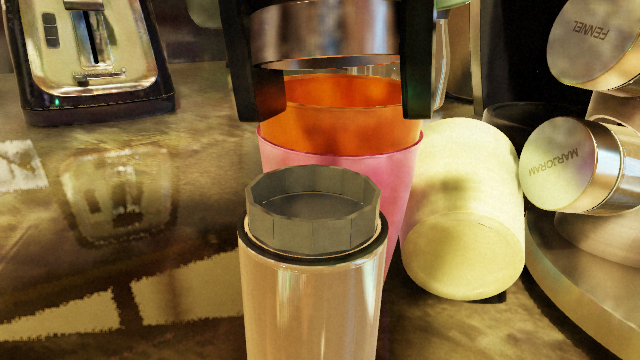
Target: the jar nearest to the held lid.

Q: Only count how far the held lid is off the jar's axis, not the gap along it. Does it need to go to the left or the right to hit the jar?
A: left

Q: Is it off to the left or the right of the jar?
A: right

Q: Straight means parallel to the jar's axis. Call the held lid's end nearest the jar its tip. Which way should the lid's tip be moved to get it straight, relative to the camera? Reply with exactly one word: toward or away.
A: away

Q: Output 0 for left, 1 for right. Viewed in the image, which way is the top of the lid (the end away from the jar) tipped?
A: 0

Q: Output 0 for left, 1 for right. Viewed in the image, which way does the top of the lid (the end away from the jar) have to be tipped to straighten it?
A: 1

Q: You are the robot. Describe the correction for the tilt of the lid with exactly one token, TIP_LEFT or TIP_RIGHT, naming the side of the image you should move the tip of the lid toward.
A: TIP_LEFT

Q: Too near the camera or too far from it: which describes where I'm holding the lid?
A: Too far from it.
